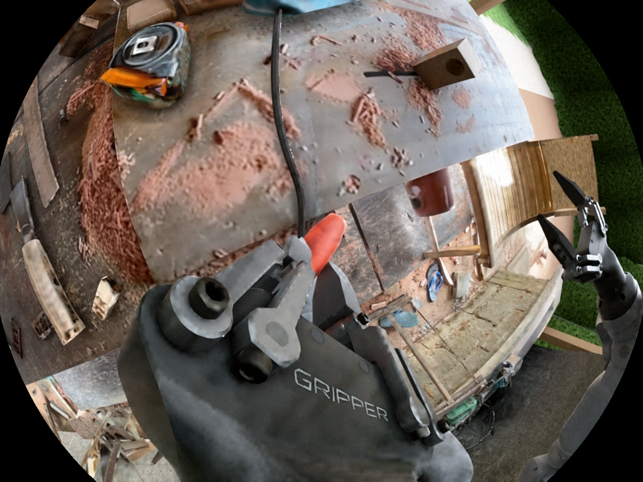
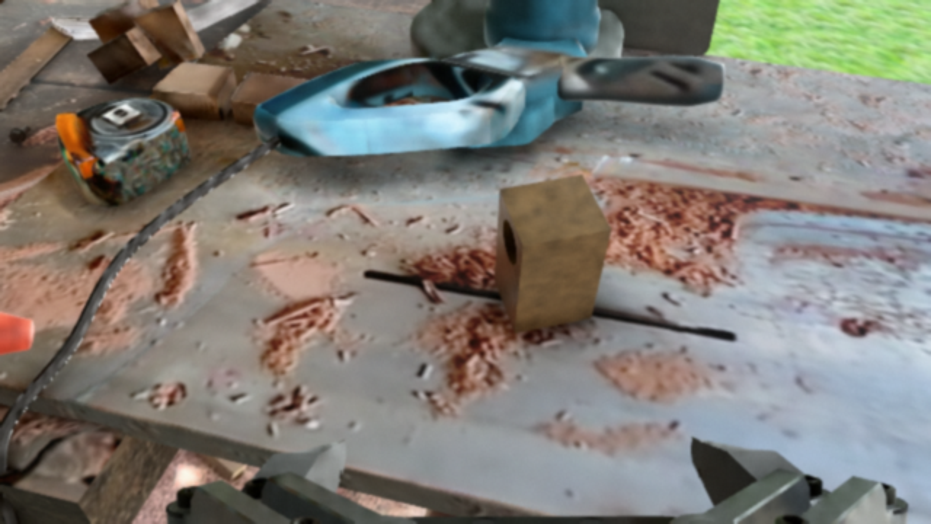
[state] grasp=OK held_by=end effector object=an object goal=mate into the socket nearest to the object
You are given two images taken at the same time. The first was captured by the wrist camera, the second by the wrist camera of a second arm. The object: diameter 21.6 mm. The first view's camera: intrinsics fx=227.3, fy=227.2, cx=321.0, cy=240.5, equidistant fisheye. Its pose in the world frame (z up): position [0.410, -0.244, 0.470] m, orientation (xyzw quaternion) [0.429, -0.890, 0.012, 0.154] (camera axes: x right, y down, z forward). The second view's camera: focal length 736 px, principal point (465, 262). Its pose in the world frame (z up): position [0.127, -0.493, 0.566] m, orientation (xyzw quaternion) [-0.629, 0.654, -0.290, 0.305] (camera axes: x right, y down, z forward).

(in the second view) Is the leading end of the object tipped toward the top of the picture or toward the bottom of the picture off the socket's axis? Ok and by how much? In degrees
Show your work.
Leading end at (29, 334)
10 mm back along its center line: (5, 333)
If it were straight, that would be at (6, 339)
The difference has a component of 5.2 px toward the top of the picture
At about 2.14 px/mm, that's 5.2 / 2.14 = 2.4 mm
Its back end leans asin(2.4 / 10) = 14° that way, so its leading end points toward the bottom of the picture
So: 14° down

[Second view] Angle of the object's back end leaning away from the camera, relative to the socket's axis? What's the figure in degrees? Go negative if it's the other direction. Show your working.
If it were straight, the object would be seen about 111° from end-on
It's seen about 104° from end-on
Its back end leans 111 - 104 = 7° nearer to the camera, so its leading end points further from the camera
So: -7
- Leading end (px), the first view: (337, 220)
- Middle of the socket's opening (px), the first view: (455, 67)
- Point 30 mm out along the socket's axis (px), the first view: (447, 76)
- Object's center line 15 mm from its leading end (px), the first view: (325, 236)
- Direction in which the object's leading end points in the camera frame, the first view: [0.57, -0.75, 0.35]
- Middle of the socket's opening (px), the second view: (509, 242)
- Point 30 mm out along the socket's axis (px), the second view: (454, 253)
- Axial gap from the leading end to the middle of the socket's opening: 235.6 mm
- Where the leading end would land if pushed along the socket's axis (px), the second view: (509, 243)
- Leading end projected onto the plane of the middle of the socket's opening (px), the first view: (454, 67)
